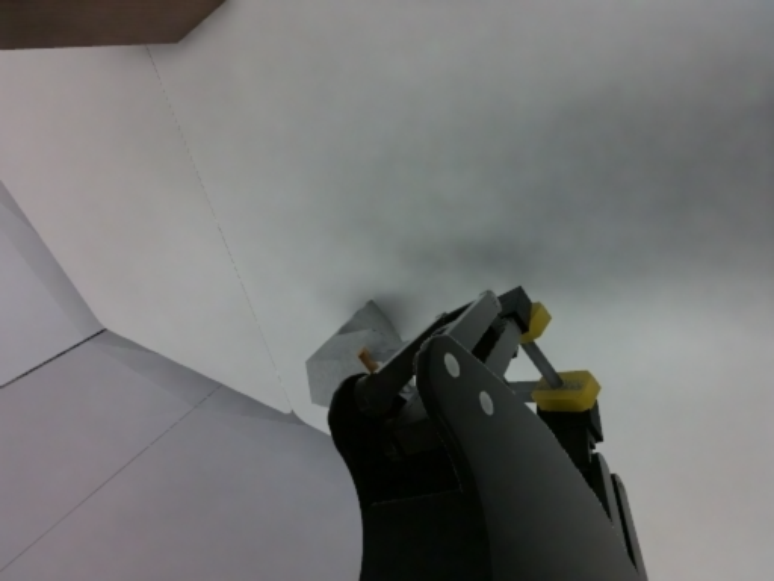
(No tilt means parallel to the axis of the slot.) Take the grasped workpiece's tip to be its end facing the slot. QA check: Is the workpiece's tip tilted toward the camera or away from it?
The tip is tilted 2° away from the camera.
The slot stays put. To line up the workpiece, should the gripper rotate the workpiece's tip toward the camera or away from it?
Rotate the tip 2° toward the camera.
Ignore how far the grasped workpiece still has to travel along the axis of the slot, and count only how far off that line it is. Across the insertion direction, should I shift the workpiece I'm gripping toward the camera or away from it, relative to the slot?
I should shift it toward the camera.
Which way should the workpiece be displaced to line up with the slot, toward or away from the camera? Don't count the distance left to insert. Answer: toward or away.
toward
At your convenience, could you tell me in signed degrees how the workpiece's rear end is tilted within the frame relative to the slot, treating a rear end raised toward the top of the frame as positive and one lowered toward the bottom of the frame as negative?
+4°
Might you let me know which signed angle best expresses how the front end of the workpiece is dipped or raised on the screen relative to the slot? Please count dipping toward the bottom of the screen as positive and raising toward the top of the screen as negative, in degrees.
+4°
